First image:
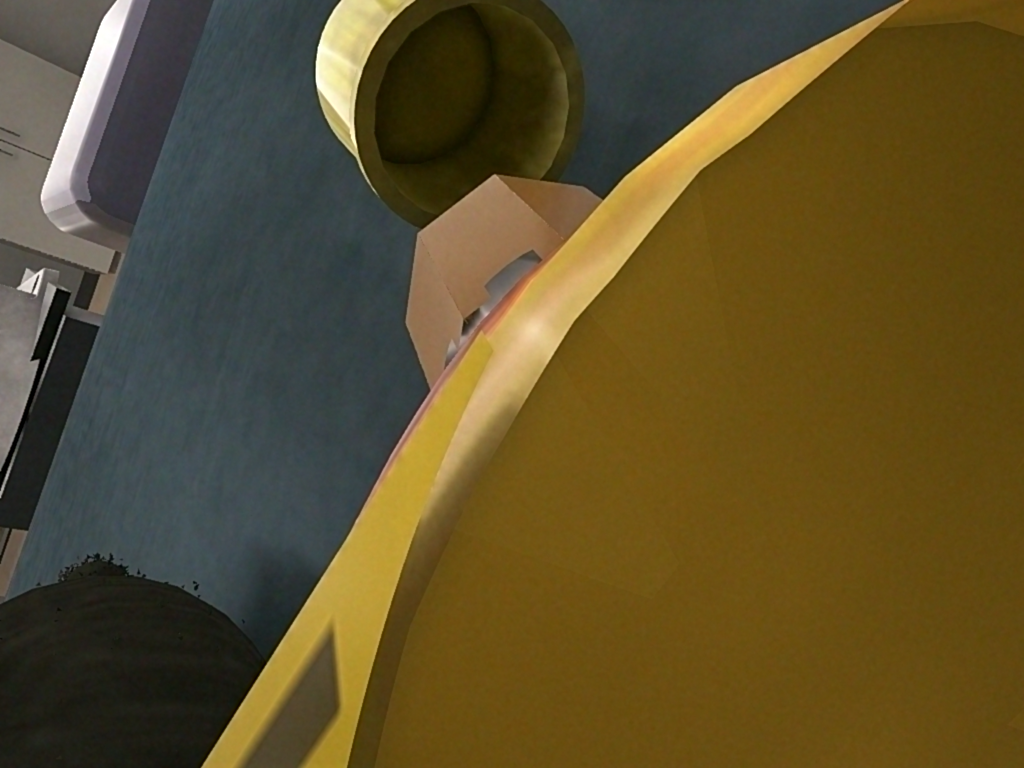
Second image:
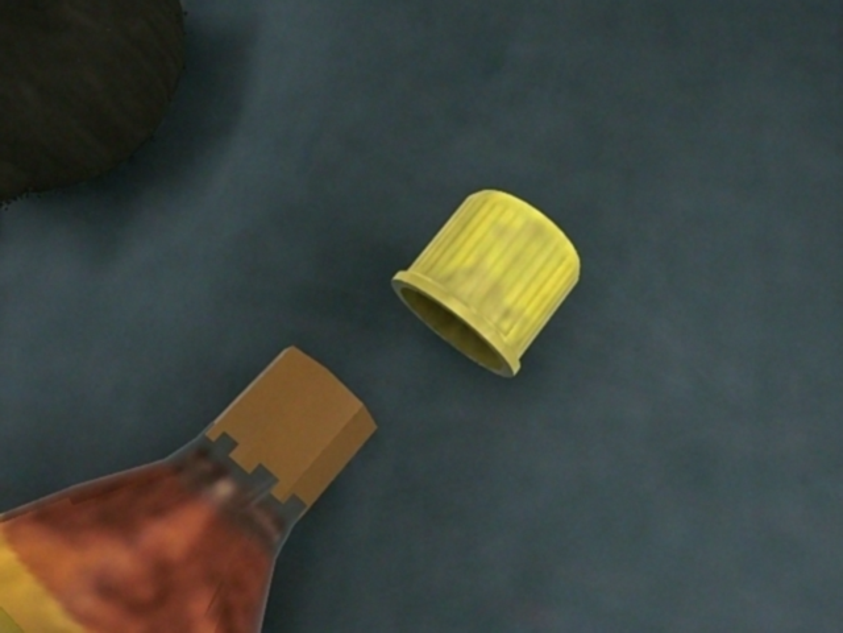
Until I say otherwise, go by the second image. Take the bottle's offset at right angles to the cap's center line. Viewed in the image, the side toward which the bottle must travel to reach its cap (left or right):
Right
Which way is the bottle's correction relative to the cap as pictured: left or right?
Right
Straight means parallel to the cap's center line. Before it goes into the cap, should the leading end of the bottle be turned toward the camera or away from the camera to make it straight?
toward
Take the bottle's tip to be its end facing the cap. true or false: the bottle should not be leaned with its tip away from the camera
true
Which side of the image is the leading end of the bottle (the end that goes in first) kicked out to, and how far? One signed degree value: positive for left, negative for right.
-2.6°
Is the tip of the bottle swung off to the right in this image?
Yes.
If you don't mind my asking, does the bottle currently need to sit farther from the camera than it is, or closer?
closer
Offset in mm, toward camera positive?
-4.0 mm
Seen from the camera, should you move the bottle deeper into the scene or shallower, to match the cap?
Shallower
